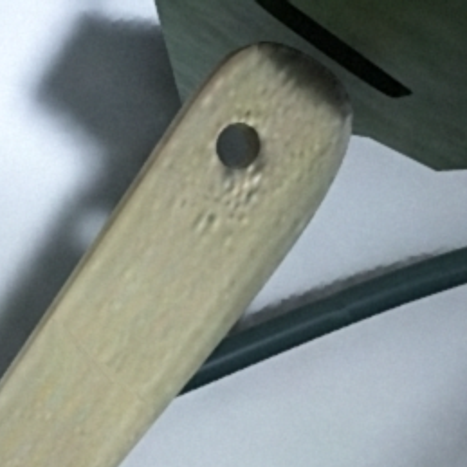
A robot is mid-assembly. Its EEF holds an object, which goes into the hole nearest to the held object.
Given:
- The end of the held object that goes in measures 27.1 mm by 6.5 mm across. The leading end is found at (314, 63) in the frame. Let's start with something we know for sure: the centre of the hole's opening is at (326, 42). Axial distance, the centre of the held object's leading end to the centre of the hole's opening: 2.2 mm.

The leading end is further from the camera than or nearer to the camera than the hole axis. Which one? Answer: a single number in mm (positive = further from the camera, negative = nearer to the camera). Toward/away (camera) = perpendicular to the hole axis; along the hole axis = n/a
+4.4
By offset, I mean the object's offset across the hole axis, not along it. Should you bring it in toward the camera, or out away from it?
In toward the camera
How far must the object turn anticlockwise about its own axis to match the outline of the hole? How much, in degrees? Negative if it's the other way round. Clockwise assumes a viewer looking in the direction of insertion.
+5
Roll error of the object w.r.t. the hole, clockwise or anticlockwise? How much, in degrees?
5° clockwise
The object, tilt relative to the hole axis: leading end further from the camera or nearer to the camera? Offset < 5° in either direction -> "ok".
ok
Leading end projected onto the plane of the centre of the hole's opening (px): (322, 51)
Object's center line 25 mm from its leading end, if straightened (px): (222, 194)
